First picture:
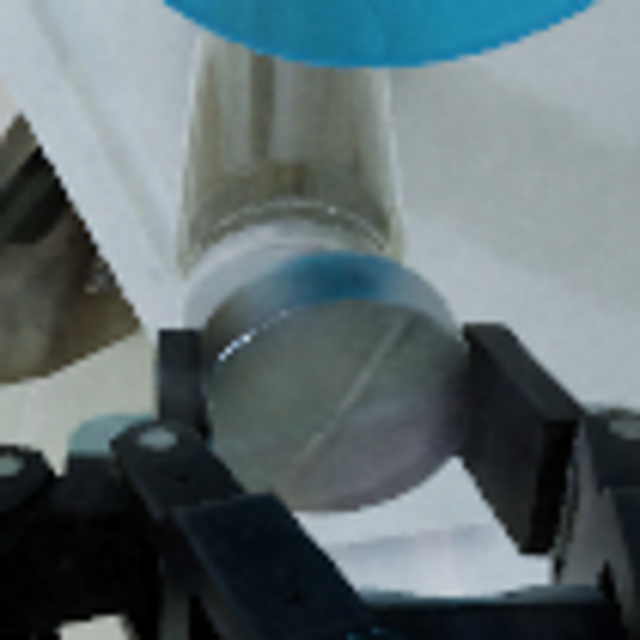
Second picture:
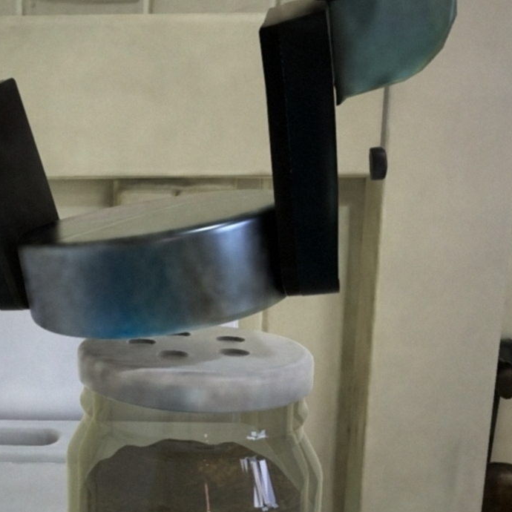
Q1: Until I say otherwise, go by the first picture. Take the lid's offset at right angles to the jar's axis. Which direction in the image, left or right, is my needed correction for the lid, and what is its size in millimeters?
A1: Left, 5.6 mm
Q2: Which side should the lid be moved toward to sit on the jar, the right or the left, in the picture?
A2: left
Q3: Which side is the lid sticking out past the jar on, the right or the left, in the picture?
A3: right
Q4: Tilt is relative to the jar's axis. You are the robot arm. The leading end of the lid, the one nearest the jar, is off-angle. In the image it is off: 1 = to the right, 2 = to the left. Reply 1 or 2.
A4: 2
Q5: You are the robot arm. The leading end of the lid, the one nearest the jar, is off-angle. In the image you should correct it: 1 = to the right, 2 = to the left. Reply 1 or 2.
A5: 1
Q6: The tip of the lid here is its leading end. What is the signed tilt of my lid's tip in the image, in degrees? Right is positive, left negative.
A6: -7.0°
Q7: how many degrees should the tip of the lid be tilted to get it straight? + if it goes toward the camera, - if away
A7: +9.0°
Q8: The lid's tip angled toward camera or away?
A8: away
